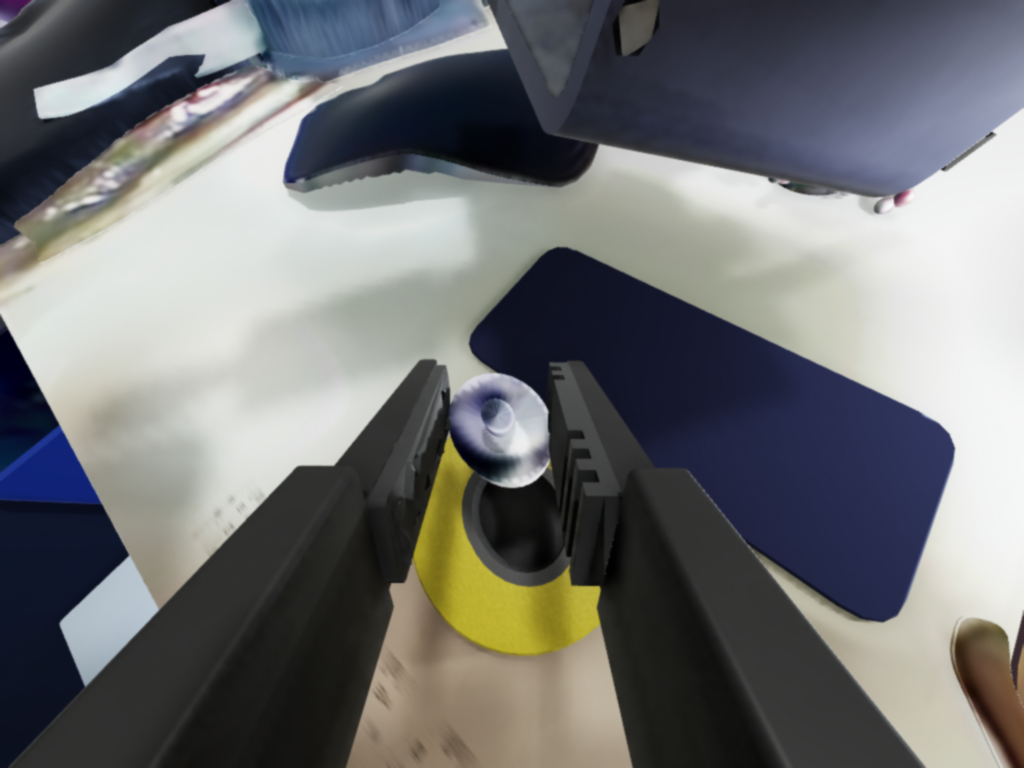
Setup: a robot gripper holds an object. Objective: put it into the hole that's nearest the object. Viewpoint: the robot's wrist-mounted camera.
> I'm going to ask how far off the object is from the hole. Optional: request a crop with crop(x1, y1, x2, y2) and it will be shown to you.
crop(350, 260, 670, 580)
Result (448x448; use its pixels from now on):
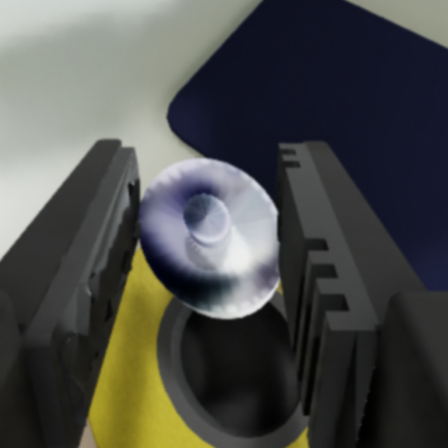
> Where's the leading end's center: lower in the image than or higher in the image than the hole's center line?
higher
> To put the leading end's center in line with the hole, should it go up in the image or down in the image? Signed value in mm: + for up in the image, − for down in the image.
-17
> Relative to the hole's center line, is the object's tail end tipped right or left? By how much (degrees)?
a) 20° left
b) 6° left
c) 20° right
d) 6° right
d
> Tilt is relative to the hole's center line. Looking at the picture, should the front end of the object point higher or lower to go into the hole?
lower
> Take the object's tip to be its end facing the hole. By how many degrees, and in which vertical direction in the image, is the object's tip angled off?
5° up
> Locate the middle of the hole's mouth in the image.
(235,356)
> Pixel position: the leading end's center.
(215,245)
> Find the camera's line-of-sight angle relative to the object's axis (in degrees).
10
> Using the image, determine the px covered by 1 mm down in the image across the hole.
5.2
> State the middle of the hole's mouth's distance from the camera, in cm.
10.0 cm
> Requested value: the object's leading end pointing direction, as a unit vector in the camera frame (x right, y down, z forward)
[0.00, 0.32, 0.95]
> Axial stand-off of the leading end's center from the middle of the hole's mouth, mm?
Unclear when looking along the axis: roughly 21 to 32 mm. A look from the side would settle it.
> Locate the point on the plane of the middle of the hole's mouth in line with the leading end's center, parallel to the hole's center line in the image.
(231,274)
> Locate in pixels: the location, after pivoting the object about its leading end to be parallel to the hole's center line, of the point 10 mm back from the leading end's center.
(206,228)
